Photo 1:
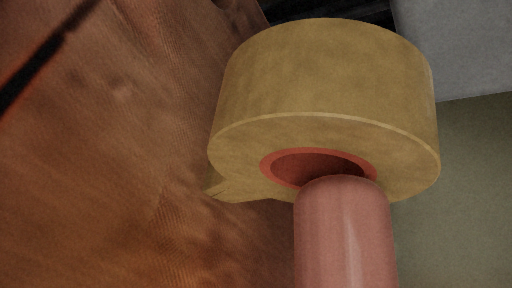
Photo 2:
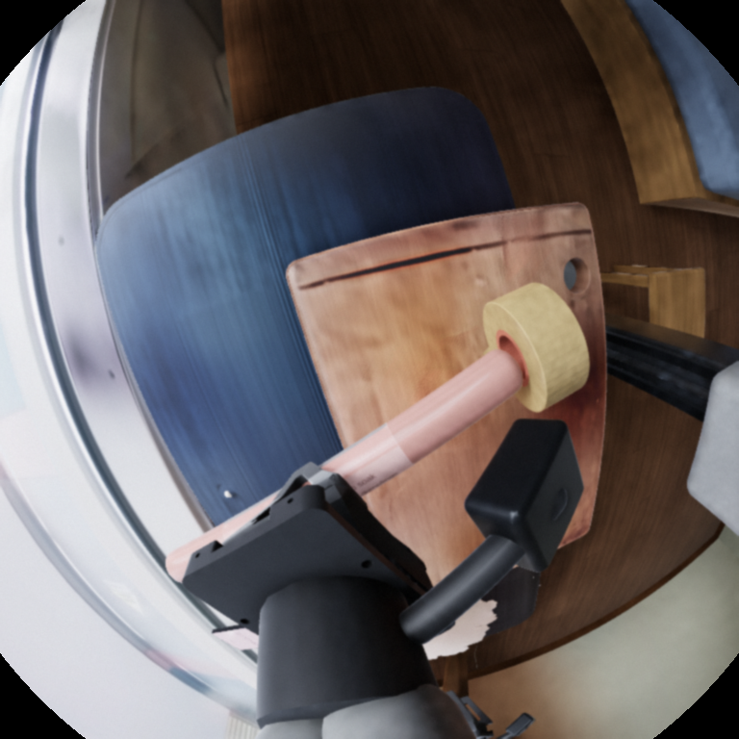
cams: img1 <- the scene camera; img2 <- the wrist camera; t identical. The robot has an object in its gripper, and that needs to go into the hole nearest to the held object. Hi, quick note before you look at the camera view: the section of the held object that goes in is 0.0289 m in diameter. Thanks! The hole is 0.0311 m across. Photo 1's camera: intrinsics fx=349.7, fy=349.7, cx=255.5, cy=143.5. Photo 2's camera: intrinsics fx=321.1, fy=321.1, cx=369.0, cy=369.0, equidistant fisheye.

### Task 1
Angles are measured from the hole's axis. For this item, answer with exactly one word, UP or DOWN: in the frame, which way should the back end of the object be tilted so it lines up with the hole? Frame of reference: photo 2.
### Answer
UP
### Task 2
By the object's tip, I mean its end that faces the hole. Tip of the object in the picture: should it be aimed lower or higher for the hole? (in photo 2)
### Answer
lower
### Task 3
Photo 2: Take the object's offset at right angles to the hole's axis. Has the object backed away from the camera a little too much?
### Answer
No
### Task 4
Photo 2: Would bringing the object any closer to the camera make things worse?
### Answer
Yes
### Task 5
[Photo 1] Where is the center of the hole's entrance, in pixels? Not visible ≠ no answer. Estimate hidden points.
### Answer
(316, 173)
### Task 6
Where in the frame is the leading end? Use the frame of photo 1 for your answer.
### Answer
(338, 178)
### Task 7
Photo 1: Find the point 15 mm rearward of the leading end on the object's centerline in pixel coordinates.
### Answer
(341, 225)
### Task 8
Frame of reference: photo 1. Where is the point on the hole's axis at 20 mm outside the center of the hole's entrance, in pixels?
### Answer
(311, 232)
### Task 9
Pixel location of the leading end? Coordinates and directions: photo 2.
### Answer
(514, 363)
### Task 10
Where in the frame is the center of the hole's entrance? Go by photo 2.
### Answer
(511, 358)
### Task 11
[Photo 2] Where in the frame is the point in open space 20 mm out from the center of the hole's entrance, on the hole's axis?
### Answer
(484, 372)
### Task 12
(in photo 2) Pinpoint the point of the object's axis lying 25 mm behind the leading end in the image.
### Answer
(481, 387)
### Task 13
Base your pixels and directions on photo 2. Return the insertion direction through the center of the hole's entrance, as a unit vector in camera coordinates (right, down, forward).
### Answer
[0.90, -0.43, -0.07]
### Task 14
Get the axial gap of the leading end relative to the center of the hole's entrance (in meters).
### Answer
0.0022
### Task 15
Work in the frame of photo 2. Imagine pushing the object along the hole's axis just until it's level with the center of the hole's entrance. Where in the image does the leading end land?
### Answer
(517, 361)
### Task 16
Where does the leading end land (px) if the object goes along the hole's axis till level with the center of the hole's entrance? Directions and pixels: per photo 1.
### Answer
(338, 171)
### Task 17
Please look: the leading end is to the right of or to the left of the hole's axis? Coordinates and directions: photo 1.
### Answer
Right
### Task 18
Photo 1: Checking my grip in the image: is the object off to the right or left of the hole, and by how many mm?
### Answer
Right, 7.1 mm
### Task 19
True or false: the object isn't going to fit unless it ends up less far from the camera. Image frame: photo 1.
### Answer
False
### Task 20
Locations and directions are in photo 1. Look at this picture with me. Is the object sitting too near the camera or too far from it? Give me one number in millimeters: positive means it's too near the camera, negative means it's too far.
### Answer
+2.7 mm
